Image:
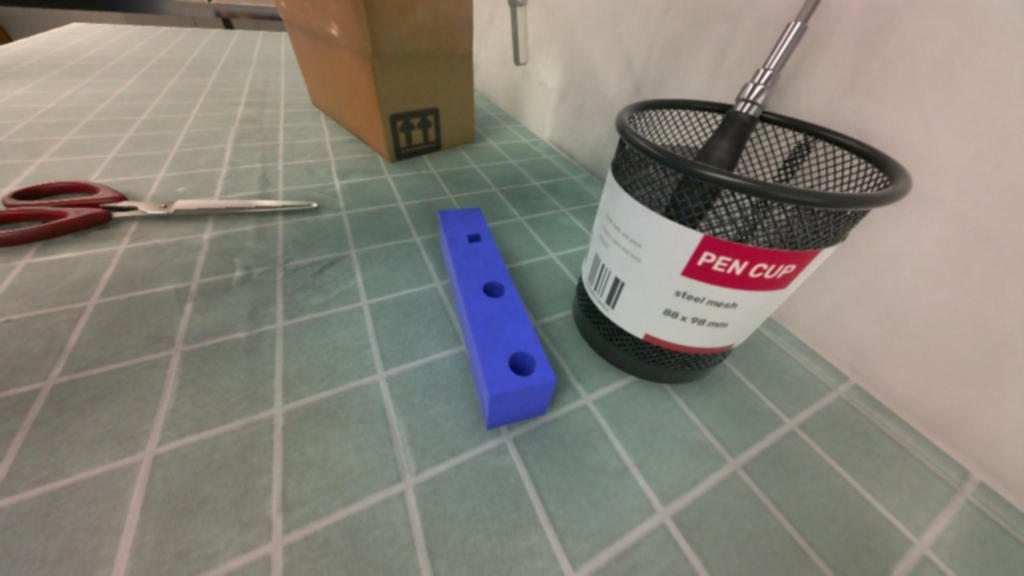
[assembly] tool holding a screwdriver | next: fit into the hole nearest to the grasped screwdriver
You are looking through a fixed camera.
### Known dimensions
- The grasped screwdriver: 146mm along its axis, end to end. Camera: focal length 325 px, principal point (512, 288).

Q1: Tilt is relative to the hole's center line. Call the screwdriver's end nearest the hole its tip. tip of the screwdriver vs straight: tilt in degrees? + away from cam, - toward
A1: -6°

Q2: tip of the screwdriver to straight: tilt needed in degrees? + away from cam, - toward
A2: +6°

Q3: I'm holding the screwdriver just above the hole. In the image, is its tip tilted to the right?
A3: Yes

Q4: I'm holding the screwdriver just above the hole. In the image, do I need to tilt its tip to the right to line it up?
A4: No

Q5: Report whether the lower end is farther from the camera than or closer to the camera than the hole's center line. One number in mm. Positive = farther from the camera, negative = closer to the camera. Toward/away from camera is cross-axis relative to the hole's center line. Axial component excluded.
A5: 3.7

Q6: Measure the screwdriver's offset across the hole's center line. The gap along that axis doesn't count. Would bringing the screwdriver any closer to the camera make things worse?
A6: No

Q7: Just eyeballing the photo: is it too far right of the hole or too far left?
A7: It's too far right.

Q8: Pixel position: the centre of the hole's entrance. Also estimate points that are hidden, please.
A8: (494, 289)

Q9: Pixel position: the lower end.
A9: (521, 65)

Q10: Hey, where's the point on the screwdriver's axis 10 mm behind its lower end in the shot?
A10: (519, 19)

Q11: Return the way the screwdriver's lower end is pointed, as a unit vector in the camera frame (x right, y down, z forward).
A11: [0.07, 0.79, 0.61]

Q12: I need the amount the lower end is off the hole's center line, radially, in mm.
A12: 4.8 mm
